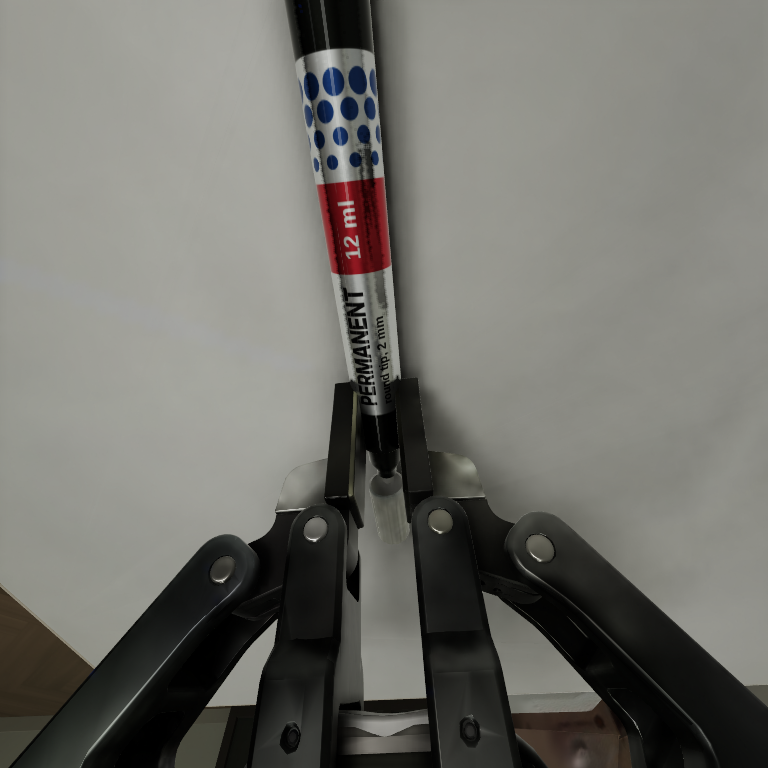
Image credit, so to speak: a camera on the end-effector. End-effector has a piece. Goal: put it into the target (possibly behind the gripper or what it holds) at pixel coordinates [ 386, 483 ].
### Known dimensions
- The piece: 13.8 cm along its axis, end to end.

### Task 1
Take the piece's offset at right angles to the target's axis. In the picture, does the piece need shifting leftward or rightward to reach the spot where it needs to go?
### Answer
It needs shifting leftward.
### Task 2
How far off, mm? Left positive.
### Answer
-0.7 mm
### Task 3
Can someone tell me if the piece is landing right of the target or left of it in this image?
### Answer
It's landing right of it.
